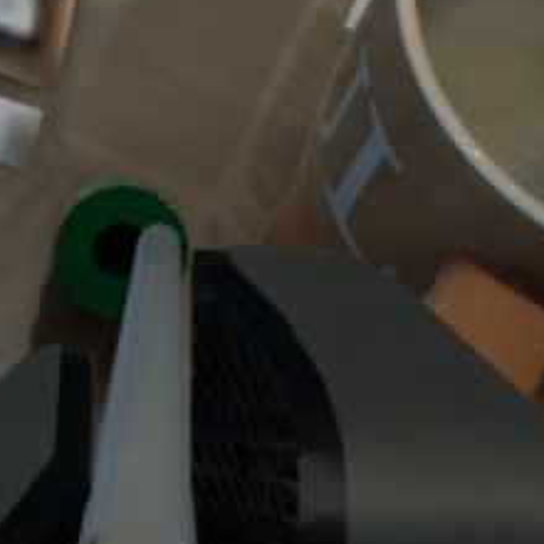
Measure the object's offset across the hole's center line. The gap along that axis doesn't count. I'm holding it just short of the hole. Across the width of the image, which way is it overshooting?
To the right.

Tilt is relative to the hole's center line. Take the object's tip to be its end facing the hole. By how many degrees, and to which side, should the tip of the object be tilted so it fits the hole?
3° to the left

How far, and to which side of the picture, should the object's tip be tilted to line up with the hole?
3° to the left

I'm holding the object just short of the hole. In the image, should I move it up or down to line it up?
down

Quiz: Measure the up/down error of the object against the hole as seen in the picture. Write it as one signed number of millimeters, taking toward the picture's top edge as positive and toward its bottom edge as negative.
+3 mm
